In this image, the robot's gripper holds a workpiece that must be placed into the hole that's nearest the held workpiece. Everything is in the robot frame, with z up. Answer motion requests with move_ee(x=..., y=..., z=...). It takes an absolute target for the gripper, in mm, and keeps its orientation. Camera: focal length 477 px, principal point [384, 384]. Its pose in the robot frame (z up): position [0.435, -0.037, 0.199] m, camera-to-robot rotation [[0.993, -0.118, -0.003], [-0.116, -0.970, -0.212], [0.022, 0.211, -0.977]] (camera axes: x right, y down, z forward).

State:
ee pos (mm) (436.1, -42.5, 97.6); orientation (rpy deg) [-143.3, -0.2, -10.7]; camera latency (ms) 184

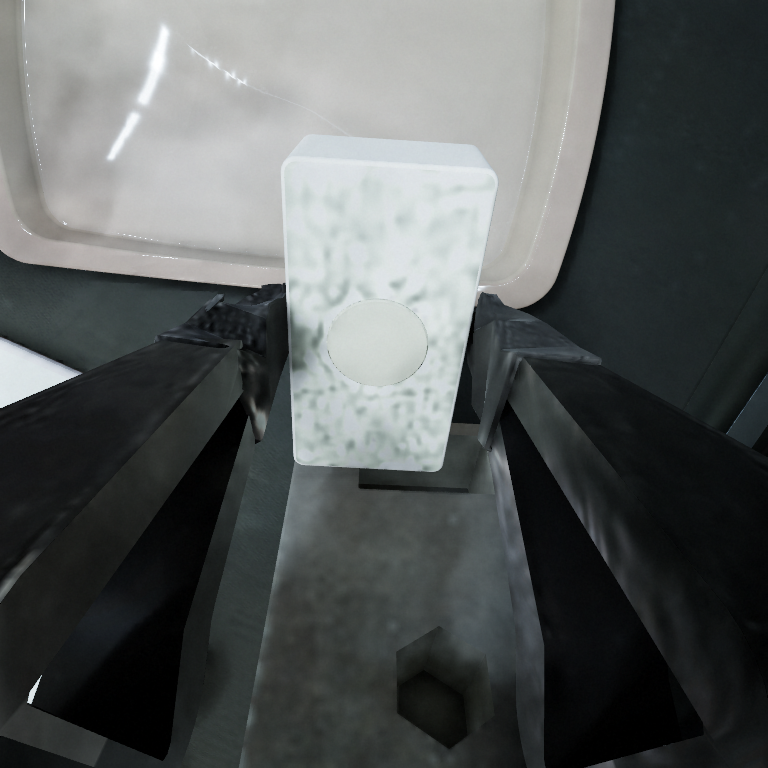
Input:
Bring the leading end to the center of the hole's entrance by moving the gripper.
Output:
move_ee(x=450.7, y=-53.1, z=89.7)

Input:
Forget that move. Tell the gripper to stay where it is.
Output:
move_ee(x=436.1, y=-42.5, z=97.6)
